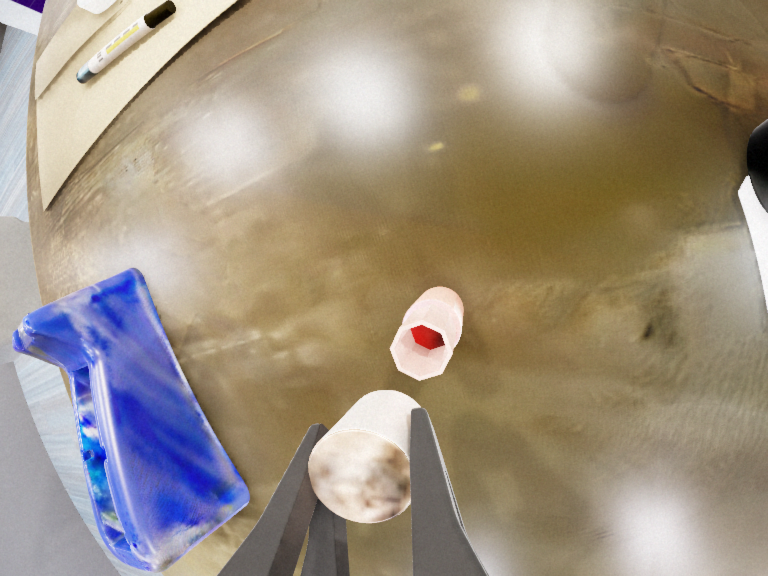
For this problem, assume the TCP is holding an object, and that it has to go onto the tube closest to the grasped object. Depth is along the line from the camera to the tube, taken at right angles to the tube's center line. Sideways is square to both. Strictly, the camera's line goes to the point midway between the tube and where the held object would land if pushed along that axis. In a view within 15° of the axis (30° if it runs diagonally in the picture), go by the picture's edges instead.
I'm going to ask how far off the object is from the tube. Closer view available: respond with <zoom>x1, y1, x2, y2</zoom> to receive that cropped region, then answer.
<zoom>230, 270, 510, 550</zoom>
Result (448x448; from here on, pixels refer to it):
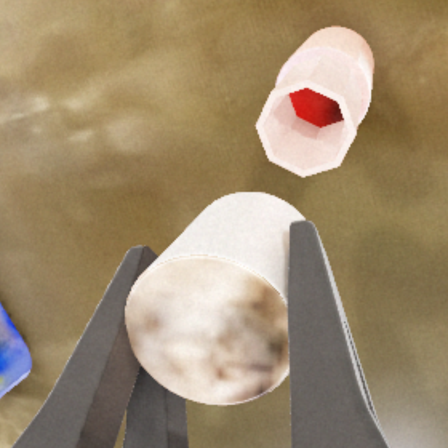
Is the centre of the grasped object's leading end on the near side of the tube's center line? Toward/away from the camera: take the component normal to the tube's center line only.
No
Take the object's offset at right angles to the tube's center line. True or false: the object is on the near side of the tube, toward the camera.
False
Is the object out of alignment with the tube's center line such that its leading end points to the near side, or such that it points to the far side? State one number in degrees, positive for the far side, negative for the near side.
8
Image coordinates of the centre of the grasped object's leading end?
x=252, y=252
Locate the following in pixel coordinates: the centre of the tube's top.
x=305, y=129
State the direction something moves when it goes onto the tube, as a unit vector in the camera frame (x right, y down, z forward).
[0.23, -0.12, 0.97]
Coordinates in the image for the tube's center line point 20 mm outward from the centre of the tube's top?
x=290, y=161
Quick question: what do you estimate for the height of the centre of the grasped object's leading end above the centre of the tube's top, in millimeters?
13
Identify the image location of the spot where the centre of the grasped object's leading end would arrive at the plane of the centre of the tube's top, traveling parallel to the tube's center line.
x=265, y=225
